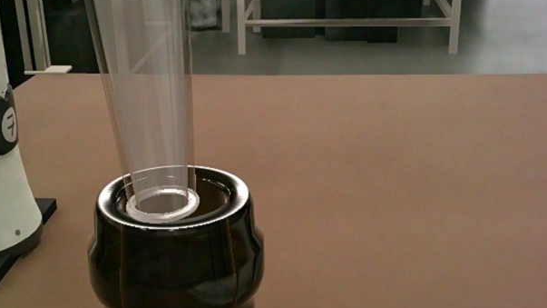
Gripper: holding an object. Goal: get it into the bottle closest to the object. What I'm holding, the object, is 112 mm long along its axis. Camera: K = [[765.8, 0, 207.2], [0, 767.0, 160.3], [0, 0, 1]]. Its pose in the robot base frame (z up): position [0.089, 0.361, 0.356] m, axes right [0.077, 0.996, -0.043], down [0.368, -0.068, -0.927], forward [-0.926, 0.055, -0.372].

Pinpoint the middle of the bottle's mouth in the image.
x=173, y=194

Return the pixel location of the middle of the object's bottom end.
x=163, y=207

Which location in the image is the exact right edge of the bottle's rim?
x=228, y=191

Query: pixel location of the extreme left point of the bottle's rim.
x=117, y=198

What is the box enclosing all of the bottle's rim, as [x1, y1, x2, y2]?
[117, 173, 228, 219]

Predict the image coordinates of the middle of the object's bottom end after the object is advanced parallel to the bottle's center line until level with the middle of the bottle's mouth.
x=164, y=222

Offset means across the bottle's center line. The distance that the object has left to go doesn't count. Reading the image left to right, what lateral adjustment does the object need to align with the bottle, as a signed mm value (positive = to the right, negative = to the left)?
+2 mm

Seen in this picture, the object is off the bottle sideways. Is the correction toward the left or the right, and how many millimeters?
Toward the right, 2 mm

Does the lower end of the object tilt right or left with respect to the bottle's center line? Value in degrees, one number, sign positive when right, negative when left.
3

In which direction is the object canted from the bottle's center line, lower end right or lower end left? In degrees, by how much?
3 deg right

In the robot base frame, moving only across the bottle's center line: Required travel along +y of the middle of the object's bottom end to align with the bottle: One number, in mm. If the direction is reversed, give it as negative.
2

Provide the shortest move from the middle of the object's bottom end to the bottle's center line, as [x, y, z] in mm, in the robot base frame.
[-11.0, 1.9, 0.0]

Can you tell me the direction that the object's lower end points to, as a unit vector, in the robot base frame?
[-0.01, 0.05, -1.00]

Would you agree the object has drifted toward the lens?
Yes

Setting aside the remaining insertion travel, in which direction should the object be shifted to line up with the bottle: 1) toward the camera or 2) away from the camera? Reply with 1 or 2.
2

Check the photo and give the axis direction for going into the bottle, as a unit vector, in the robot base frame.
[0.00, 0.00, -1.00]

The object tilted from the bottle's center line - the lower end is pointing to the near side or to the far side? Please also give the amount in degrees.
1 deg to the far side
